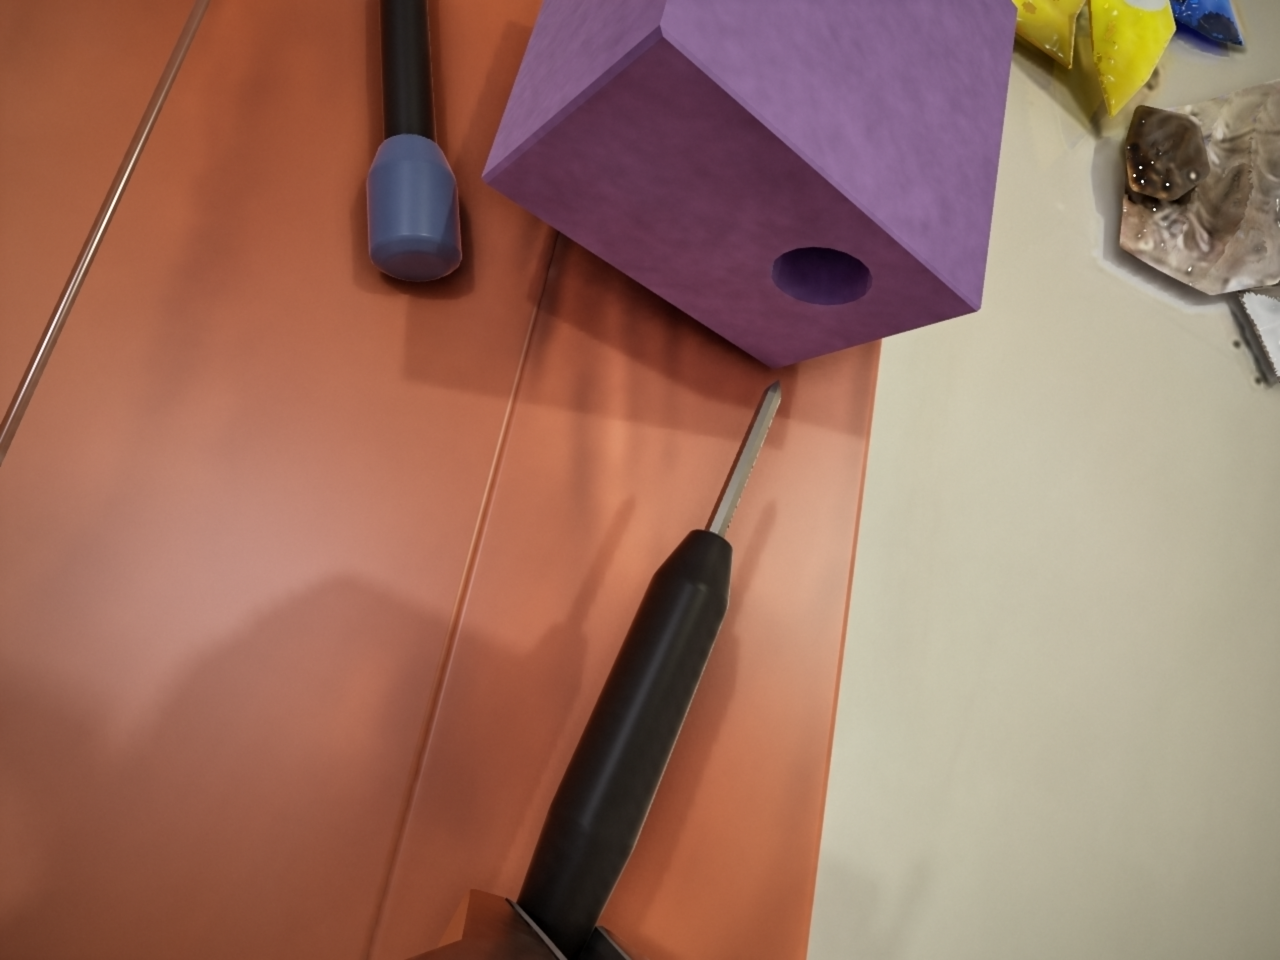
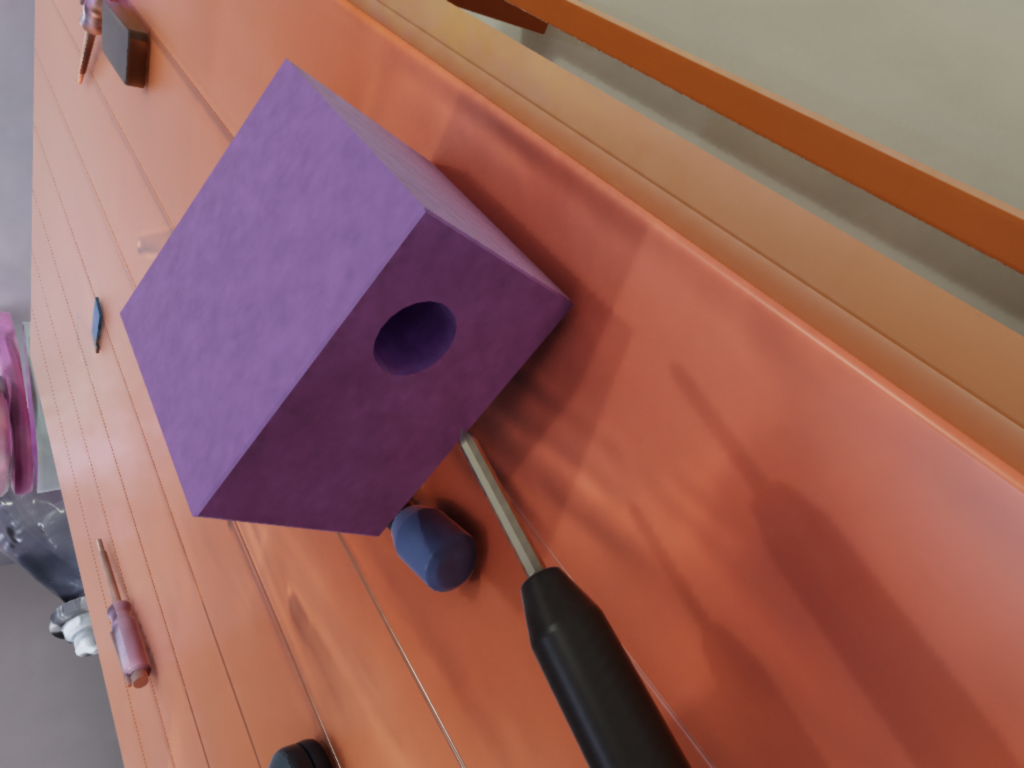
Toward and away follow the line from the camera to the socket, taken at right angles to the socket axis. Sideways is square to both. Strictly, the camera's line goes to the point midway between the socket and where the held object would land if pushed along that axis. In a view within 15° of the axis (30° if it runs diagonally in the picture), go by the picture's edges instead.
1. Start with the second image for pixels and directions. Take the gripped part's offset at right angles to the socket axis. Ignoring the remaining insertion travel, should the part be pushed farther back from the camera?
No.
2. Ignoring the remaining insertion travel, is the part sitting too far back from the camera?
Yes.
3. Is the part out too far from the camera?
Yes
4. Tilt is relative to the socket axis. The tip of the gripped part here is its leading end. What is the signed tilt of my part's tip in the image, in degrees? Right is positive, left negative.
7.1°
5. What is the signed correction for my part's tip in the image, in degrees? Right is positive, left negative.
-7.1°
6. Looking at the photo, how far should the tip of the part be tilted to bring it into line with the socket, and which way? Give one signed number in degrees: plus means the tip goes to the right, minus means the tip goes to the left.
-7.1°
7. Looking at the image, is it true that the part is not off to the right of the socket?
Yes
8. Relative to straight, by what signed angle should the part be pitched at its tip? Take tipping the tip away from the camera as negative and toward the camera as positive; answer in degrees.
-7.7°
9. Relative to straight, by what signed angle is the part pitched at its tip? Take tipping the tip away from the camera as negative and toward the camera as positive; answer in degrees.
+7.7°
